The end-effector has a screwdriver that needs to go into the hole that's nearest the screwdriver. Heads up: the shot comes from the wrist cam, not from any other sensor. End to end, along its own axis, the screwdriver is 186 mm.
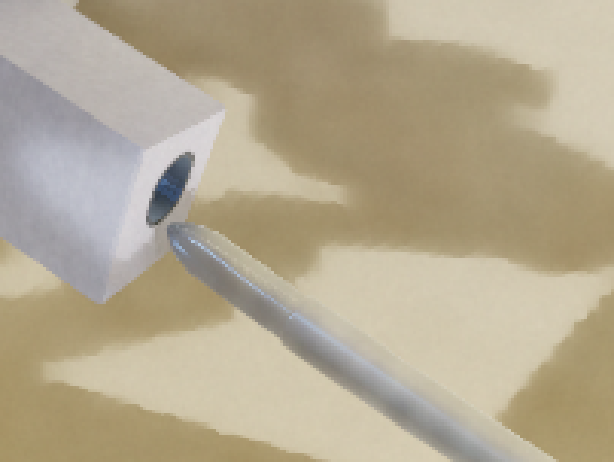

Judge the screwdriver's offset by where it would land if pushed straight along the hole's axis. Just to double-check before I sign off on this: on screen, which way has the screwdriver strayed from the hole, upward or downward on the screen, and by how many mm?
Downward, 3.8 mm
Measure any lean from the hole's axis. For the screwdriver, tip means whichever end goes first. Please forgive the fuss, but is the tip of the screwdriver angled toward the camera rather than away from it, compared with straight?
No
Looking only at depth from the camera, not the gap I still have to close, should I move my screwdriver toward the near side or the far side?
Toward the near side.
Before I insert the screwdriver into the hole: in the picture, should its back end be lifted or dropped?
Lifted
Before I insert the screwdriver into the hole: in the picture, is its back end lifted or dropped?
Dropped
